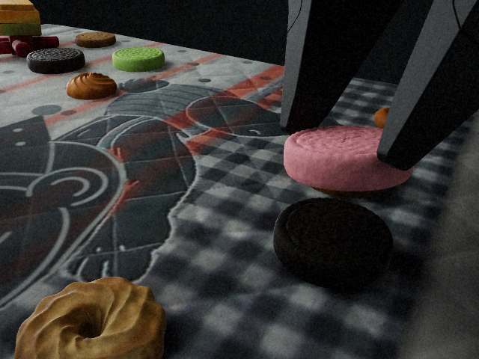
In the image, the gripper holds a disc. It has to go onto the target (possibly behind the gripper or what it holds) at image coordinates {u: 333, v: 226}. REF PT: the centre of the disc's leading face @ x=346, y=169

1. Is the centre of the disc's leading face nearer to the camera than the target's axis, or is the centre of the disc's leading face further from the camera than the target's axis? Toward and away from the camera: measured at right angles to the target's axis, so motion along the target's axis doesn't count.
nearer

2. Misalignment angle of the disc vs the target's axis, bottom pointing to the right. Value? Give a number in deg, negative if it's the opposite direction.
6.8

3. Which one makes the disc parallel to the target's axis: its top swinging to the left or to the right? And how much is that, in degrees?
right, 6.8°

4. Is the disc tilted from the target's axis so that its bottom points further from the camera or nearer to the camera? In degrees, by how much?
nearer, 9.5°

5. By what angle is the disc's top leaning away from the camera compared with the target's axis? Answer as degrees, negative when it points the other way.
9.5

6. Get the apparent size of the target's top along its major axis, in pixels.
118 px

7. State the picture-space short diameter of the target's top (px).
68 px

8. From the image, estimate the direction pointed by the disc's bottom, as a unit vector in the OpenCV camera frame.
[0.05, 0.94, 0.34]

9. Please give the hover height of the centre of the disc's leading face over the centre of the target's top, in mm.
25 mm

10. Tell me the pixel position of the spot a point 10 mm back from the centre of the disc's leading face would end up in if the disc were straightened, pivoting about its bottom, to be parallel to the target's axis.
x=351, y=141

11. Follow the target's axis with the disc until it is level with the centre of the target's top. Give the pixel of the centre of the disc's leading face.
x=335, y=232
